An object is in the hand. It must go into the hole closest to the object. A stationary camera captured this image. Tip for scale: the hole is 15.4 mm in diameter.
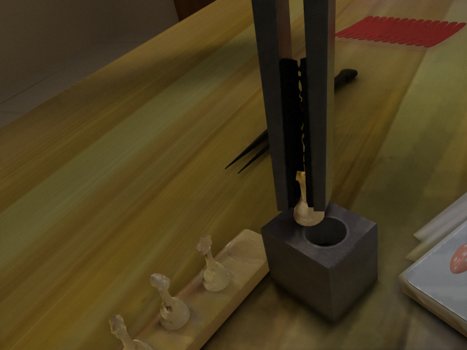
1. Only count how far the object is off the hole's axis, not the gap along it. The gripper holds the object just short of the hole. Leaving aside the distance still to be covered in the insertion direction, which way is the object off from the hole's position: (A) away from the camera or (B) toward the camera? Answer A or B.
A

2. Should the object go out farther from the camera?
No

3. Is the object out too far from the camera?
Yes

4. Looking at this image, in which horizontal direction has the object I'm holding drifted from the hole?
To the left.

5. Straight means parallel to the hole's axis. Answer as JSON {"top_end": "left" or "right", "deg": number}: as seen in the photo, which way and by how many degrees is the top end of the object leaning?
{"top_end": "left", "deg": 2}

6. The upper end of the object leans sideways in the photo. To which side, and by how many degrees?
Left, 2°

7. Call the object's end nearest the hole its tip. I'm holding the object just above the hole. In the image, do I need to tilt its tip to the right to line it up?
No

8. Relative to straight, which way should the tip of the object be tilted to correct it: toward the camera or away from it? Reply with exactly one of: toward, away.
toward
